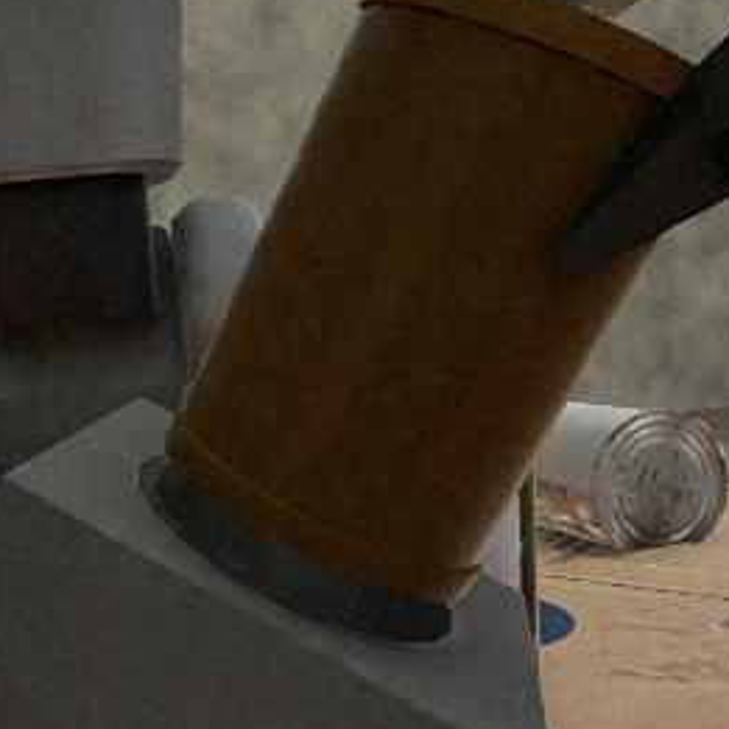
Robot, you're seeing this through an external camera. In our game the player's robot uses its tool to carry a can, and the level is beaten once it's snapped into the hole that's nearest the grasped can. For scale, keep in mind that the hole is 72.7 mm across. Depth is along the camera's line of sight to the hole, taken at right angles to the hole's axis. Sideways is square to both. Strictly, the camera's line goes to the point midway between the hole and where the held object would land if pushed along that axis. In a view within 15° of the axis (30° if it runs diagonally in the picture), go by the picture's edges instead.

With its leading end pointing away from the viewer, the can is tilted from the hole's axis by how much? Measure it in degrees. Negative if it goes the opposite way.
-1
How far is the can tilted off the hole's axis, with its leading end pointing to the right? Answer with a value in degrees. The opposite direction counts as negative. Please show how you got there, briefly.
Leading end at (309, 510)
50 mm back along its center line: (415, 302)
If it were straight, that would be at (416, 303)
The difference has a component of 1.5 px to the left
At about 5.02 px/mm, that's 1.5 / 5.02 = 0.3 mm
Its back end leans asin(0.3 / 50) = 0° that way
Answer: 0
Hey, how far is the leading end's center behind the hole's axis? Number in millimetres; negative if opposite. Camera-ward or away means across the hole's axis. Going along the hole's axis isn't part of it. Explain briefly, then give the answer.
Leading end at (309, 510), hole at (301, 542)
Gap along the axis ≈ 10.6 mm
Pushed straight in, it lands at (288, 551)
Its miss has a component of 13.3 px toward the viewer
Scale that way ≈ 1.45 px/mm
Offset = 13.3 / 1.45 = 9.2 mm
Answer: -9.2
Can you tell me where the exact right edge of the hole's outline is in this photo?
(454, 624)
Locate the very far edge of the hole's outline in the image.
(321, 502)
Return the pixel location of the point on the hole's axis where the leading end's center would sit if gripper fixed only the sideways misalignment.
(321, 503)
